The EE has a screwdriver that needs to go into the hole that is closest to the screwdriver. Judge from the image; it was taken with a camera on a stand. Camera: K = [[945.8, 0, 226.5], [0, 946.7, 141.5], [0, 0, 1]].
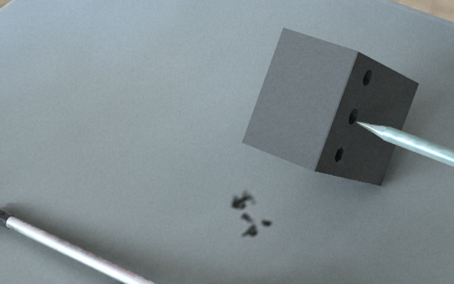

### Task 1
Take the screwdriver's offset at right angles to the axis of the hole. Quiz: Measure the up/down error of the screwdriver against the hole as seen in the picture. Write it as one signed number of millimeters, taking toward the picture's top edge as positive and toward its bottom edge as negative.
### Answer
-2 mm
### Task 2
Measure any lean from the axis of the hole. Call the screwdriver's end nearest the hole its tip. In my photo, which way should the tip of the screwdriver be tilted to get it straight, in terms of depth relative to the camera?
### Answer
Toward the camera
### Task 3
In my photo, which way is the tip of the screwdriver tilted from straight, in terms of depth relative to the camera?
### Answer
Away from the camera
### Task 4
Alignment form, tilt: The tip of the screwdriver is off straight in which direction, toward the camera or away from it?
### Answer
The tip is off straight by 5° away from the camera.
